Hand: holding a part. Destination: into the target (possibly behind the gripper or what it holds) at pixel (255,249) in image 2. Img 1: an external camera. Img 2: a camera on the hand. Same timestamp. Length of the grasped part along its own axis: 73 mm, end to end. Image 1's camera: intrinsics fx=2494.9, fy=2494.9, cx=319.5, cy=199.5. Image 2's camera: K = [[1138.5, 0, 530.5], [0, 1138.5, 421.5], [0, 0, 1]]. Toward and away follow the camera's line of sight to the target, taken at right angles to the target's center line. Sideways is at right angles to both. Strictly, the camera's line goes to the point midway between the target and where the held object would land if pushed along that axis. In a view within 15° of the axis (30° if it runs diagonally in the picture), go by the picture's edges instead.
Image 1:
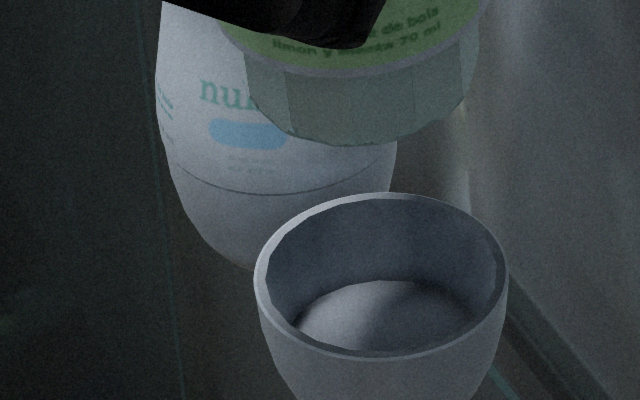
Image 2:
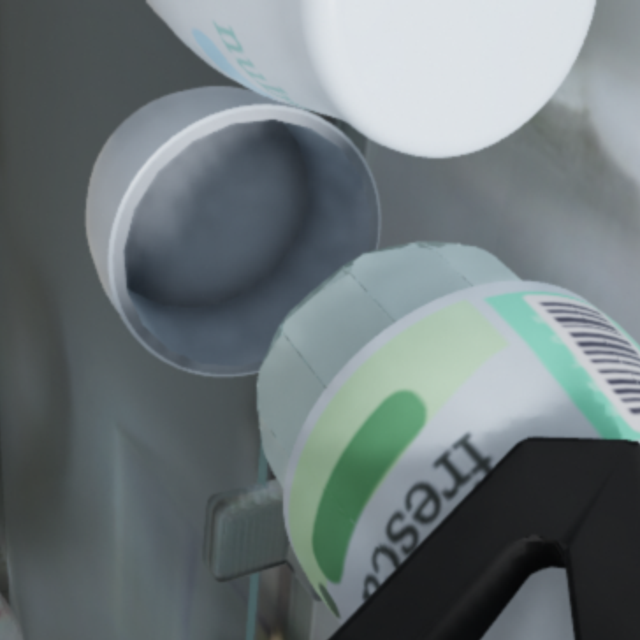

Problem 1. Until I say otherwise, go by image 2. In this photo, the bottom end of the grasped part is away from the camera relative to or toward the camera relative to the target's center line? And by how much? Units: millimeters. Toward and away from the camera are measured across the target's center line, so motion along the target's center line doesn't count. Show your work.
Image 2: leading end at (397, 373), target at (255, 249)
Image 1: leading end at (360, 67), target at (380, 272)
Let g be the gap along the axis, d the offset away from image 2's camera, and s the offset downward in image 2
s ≈ -0.5 mm
In image 2 it looks 27.8 mm out along the axis: 0.57 g + 0.82 d = 27.8
In image 1 it looks 40.2 mm out along the axis: 0.75 g - 0.22 d - 0.62 s = 40.2
Solving: g = 52.4 mm, d = -2.5 mm
Final answer: 2.5 mm toward
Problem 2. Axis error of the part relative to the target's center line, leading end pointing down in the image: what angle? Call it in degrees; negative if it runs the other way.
-5
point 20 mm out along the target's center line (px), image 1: (377, 198)
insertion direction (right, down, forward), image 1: [0.05, 0.77, 0.64]
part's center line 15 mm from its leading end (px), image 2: (444, 427)
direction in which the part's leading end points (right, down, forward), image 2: [-0.53, -0.55, 0.65]
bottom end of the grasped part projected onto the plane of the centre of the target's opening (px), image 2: (248, 239)
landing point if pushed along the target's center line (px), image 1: (370, 268)
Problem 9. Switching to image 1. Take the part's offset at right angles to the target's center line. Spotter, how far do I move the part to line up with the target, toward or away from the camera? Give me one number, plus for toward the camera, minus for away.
+1.2 mm
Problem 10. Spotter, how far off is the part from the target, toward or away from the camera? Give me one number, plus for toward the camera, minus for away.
-1.2 mm
